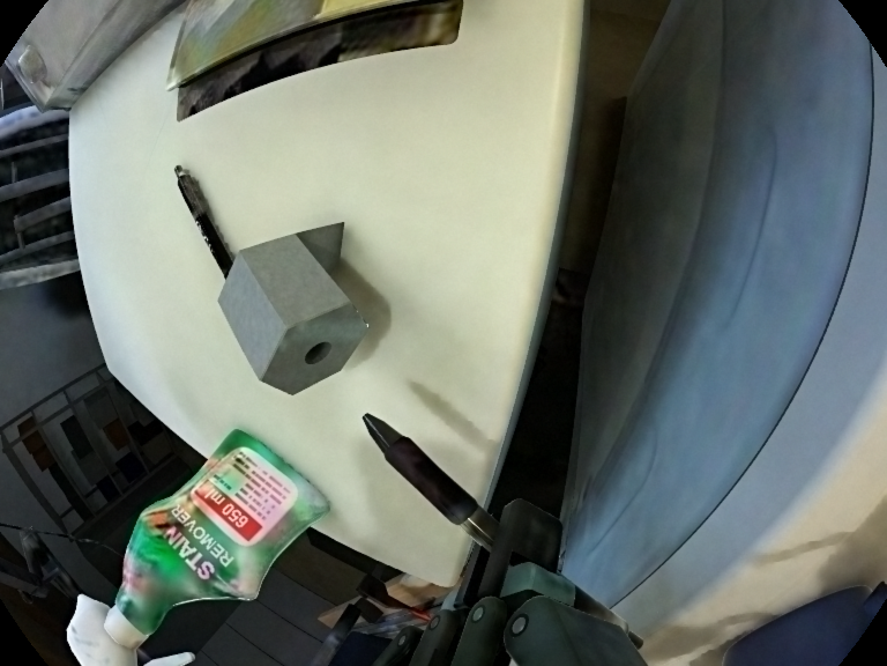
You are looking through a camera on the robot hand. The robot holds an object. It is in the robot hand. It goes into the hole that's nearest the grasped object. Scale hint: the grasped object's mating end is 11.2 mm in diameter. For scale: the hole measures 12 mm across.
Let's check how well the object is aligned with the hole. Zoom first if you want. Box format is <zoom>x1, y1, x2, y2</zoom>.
<zoom>270, 290, 480, 500</zoom>
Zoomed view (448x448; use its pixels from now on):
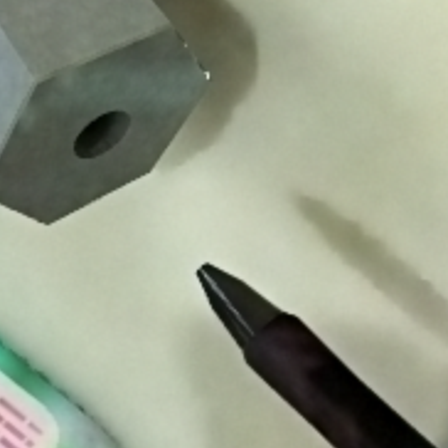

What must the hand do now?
Tilt the object's tail end 5° left and 4° closer to the camera, pivoting on its leading end. Then push it straight in.

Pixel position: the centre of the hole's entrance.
(102, 135)

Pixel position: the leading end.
(201, 267)

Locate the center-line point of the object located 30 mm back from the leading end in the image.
(334, 402)

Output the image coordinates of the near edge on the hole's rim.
(92, 120)

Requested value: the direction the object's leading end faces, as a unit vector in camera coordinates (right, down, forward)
[-0.72, -0.66, 0.23]

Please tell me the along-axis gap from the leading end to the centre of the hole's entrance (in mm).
30.2 mm

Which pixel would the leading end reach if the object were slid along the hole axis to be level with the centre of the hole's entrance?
(102, 135)
